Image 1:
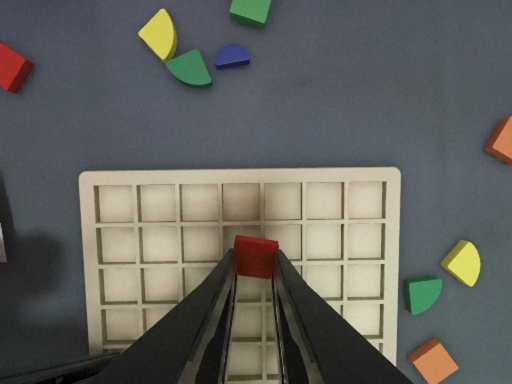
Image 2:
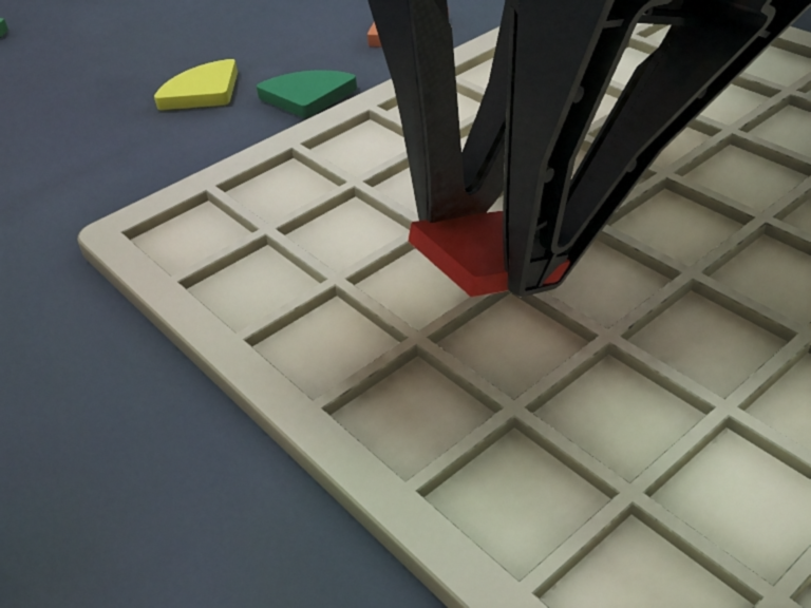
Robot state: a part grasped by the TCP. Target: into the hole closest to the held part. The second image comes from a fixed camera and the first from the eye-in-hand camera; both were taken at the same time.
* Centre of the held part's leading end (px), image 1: [253, 254]
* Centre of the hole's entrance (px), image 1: [241, 243]
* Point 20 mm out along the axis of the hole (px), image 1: [239, 256]
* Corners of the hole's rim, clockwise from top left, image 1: [222, 225], [260, 225], [260, 261], [223, 262]
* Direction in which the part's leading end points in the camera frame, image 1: [0.00, -0.33, 0.94]
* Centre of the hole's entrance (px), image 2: [512, 336]
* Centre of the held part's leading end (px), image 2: [485, 261]
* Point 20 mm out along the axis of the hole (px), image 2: [511, 266]
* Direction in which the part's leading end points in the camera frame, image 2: [-0.15, 0.85, 0.50]
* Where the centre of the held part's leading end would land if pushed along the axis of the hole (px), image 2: [487, 317]
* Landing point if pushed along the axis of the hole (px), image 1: [253, 244]

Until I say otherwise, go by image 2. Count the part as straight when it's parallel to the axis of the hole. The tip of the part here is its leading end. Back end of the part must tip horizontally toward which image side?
Left

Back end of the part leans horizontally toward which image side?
Right

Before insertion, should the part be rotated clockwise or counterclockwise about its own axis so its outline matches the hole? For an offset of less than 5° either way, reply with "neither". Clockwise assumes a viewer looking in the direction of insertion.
Counterclockwise

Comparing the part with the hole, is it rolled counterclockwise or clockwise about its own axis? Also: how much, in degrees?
11° clockwise

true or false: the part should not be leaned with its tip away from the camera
false

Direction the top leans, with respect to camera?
Away from the camera.

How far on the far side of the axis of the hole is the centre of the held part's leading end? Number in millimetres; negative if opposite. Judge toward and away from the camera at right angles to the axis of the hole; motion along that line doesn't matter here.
6.4

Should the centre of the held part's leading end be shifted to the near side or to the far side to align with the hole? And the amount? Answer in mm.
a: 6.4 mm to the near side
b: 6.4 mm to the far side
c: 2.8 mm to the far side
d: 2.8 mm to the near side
a

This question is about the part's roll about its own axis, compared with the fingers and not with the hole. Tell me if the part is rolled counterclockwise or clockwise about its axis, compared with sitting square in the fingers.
Clockwise

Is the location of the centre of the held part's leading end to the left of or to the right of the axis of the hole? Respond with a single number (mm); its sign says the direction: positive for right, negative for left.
-5.5

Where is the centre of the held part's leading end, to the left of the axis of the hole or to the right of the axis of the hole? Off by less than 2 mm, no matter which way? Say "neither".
Left
